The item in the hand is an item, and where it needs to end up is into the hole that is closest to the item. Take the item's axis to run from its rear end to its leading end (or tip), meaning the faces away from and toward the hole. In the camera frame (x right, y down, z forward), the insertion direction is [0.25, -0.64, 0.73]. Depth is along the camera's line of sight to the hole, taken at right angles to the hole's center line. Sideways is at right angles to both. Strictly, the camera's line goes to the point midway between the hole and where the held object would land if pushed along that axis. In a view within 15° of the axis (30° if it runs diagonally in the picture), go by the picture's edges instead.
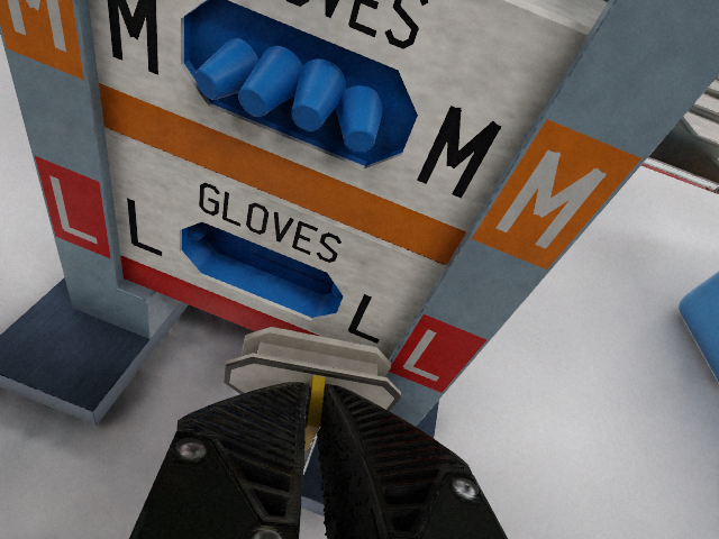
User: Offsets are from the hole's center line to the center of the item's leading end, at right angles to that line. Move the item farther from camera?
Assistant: No

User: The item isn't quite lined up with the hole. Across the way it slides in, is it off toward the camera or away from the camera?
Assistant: away

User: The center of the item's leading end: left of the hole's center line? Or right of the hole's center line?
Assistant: Right

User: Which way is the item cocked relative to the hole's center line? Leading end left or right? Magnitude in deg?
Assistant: 13° left

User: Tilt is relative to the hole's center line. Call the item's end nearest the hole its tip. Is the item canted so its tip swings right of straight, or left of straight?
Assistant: Left

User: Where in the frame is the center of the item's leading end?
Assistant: (317, 356)

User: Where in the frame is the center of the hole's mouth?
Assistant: (259, 273)

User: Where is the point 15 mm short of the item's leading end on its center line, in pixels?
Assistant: (312, 396)

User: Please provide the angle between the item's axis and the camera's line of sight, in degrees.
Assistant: 58

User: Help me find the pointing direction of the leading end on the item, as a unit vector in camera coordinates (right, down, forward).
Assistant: [0.04, -0.73, 0.68]

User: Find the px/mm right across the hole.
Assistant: 3.0

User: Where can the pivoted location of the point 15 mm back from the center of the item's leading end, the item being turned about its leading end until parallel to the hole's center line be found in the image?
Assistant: (302, 392)

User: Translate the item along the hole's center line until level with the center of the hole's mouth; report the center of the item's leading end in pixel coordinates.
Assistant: (326, 332)
